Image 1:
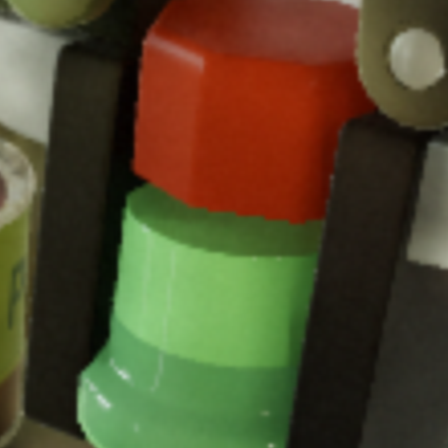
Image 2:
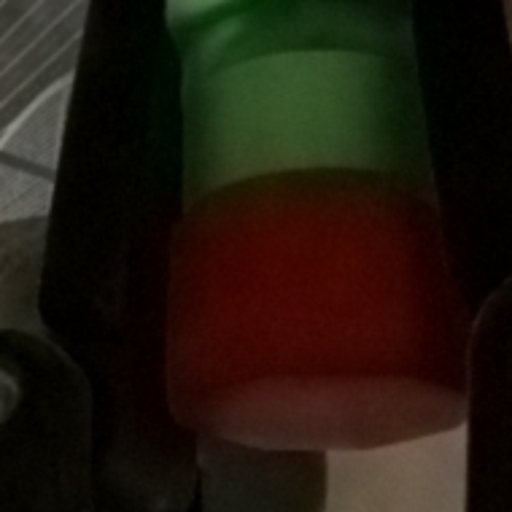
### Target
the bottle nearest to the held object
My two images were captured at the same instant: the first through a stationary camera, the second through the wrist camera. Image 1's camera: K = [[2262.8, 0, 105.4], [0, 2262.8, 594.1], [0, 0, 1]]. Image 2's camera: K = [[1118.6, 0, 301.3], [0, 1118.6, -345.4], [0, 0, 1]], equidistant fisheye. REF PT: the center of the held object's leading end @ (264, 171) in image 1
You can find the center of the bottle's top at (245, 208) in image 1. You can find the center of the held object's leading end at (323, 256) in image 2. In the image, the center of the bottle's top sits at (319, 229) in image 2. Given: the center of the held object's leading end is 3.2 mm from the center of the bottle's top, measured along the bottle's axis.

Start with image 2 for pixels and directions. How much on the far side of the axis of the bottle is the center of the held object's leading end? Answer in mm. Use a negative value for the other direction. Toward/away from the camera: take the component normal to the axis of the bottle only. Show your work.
Image 2: leading end at (323, 256), bottle at (319, 229)
Image 1: leading end at (264, 171), bottle at (245, 208)
Let g be the gap along the axis, d the offset away from image 2's camera, and s the offset to the right in image 2
s ≈ 0.2 mm
In image 2 it looks 2.2 mm out along the axis: 0.91 g + 0.42 d = 2.2
In image 1 it looks 1.4 mm across the axis (right is positive): -0.7 d + 0.72 s = 1.4
Solving: g = 3.2 mm, d = -1.8 mm
=> -1.8

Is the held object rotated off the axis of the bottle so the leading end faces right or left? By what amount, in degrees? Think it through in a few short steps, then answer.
Leading end at (323, 256)
10 mm back along its center line: (326, 374)
If it were straight, that would be at (328, 374)
The difference has a component of 1.9 px left
At about 13.81 px/mm, that's 1.9 / 13.81 = 0.1 mm
Its tail end leans asin(0.1 / 10) = 1° that way, so its leading end points right
=> Right, 1°

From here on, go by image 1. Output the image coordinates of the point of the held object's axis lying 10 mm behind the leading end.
(276, 63)

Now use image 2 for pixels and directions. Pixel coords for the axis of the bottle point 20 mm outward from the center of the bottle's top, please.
(330, 465)

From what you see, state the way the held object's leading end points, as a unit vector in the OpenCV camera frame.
[-0.02, -0.57, 0.82]

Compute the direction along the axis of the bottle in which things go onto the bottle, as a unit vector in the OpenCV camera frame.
[-0.03, -0.58, 0.81]

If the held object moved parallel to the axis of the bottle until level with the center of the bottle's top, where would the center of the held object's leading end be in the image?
(321, 220)

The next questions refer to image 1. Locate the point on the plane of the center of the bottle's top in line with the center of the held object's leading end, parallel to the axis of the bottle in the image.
(261, 204)

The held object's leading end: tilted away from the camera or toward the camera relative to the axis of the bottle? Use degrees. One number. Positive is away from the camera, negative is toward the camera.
-1
